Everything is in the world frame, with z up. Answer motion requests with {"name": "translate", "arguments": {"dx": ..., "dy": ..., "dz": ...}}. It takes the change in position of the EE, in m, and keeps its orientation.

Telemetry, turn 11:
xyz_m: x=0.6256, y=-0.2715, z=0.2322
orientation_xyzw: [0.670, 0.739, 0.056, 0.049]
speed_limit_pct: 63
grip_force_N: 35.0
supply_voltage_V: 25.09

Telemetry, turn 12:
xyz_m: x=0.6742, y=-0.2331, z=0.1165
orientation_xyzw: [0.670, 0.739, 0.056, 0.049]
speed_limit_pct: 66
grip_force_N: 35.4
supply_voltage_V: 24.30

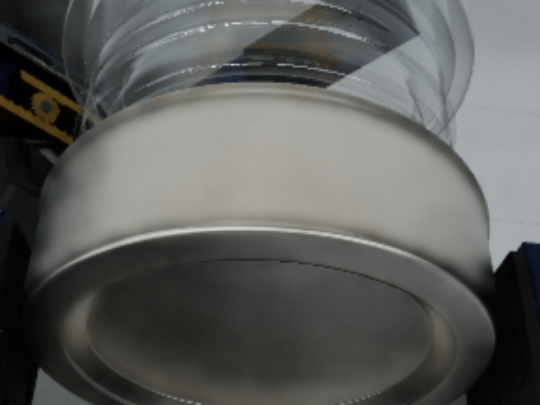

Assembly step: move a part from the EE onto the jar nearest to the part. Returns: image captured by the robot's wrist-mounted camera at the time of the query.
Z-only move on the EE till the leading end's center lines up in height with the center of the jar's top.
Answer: {"name": "translate", "arguments": {"dx": 0.0000, "dy": 0.0000, "dz": -0.0091}}
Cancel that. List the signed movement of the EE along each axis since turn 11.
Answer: x=0.0486, y=0.0384, z=-0.1157
